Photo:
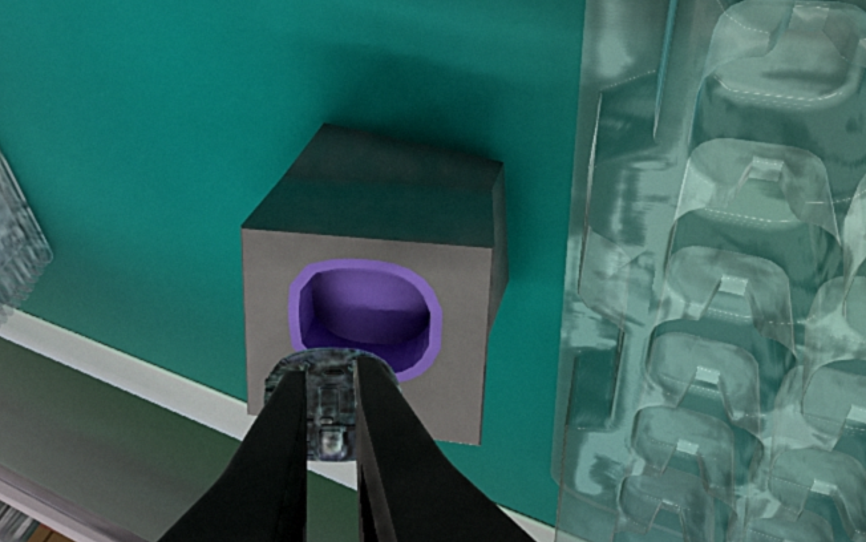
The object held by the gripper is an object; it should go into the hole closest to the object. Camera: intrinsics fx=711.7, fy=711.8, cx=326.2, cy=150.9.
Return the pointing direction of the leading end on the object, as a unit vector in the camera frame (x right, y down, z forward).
[0.00, -0.13, 0.99]
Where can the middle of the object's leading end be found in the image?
(331, 404)
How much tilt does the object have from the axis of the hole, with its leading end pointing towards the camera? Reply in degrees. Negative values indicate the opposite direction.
-11.6
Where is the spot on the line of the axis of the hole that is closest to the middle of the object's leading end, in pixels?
(336, 405)
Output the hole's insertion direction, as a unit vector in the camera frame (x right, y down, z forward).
[0.20, -0.27, 0.94]
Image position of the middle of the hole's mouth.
(362, 322)
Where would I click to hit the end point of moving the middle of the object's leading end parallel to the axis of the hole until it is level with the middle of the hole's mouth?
(358, 321)
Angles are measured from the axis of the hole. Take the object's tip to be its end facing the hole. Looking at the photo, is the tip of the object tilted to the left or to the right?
To the left.
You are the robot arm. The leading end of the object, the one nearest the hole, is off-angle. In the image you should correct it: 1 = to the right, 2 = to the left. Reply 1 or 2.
1
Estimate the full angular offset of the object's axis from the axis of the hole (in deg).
14.6°
